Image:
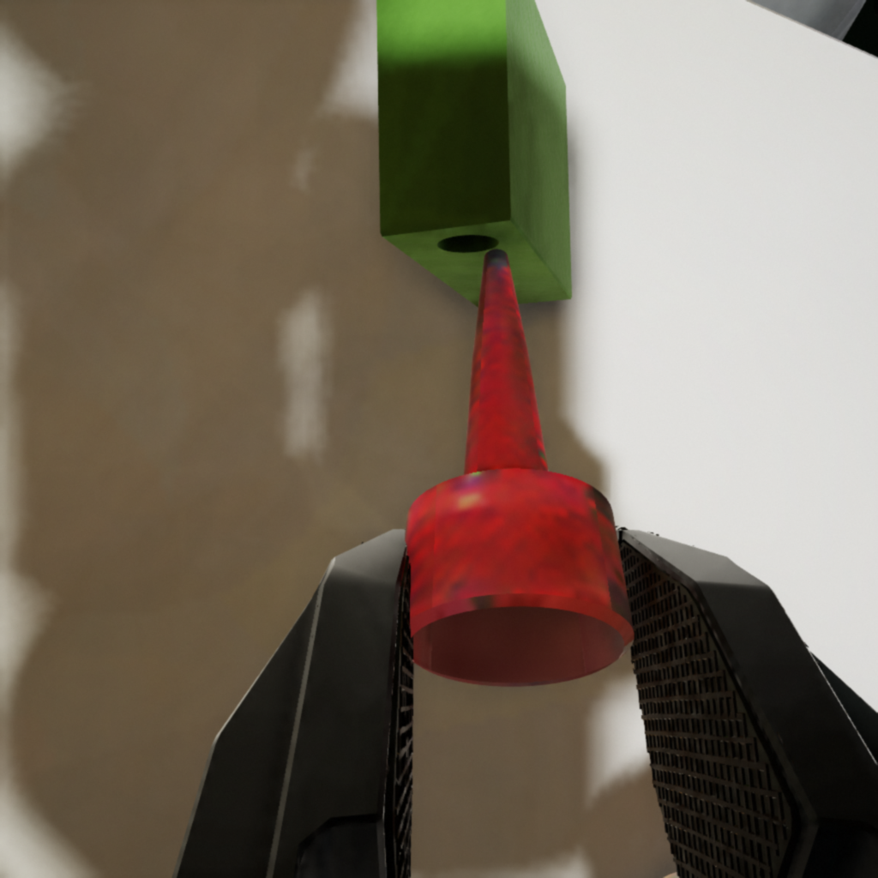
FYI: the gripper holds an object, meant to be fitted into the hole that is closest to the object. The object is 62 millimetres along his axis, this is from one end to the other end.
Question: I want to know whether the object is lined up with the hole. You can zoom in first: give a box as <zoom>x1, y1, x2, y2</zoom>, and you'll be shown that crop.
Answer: <zoom>330, 160, 630, 460</zoom>
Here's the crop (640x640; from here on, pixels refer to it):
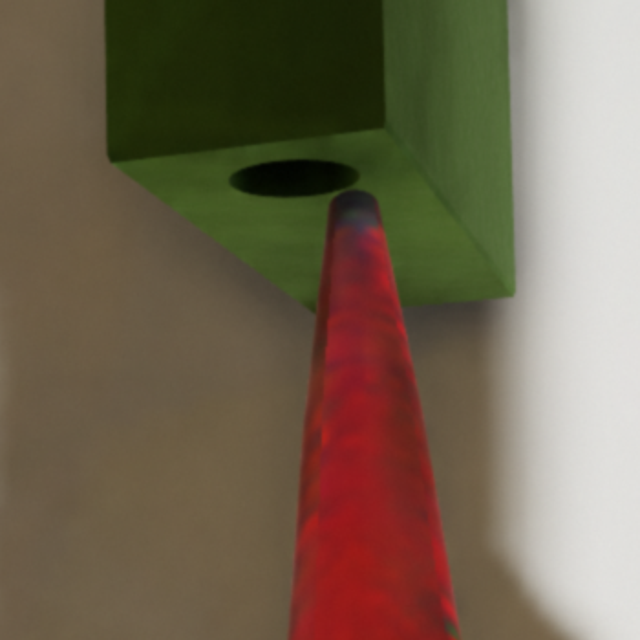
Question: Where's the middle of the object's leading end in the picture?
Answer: (353, 207)
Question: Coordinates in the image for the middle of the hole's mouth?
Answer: (294, 179)
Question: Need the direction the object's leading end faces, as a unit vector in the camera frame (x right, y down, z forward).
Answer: [0.00, -0.84, 0.54]
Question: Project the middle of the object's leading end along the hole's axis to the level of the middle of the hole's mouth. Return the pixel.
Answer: (352, 168)
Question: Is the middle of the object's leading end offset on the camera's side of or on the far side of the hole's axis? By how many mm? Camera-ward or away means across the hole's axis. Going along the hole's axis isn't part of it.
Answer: camera's side, 2.1 mm
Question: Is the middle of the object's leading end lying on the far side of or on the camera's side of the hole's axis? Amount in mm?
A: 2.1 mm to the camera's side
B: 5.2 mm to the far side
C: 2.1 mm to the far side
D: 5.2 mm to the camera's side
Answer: A
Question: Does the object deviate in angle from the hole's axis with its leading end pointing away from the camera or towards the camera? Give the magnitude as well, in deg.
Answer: away, 30°
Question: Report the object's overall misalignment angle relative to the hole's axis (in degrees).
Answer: 30°
